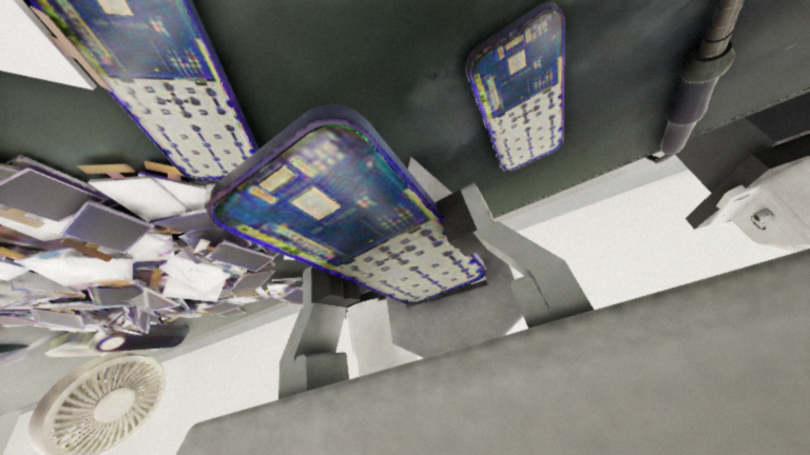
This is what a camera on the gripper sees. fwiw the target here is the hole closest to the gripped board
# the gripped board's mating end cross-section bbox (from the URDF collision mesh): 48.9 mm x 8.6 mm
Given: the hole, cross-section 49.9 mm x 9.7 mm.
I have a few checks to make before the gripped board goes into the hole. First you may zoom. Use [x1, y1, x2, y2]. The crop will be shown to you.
[190, 60, 560, 430]
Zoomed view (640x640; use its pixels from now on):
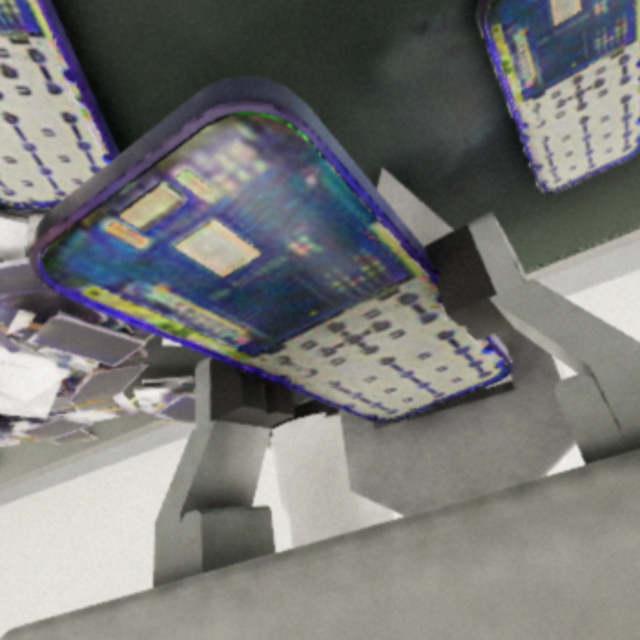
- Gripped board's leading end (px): (446, 391)
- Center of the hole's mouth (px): (437, 396)
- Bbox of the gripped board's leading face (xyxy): [394, 361, 504, 422]
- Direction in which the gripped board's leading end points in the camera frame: [0.50, 0.43, 0.75]
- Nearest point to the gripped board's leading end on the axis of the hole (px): (435, 395)
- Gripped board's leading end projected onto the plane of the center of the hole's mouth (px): (448, 392)
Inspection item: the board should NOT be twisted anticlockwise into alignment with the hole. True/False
True
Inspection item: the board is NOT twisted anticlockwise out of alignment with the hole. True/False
False
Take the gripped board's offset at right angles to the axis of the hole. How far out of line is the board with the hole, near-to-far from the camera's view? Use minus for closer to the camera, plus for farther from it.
-3 mm
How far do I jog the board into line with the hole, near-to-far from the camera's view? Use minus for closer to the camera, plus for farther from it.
+3 mm
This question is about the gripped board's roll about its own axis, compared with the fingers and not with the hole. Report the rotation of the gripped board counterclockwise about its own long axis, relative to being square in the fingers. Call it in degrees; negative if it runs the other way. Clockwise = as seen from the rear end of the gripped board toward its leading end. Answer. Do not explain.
1
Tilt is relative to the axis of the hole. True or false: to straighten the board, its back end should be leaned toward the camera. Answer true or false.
true
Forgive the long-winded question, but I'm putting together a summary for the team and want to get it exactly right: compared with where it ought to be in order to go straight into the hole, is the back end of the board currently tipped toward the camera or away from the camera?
Away
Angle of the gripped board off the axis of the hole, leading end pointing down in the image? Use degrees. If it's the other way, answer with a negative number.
4
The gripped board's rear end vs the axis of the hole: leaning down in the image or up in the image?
Up
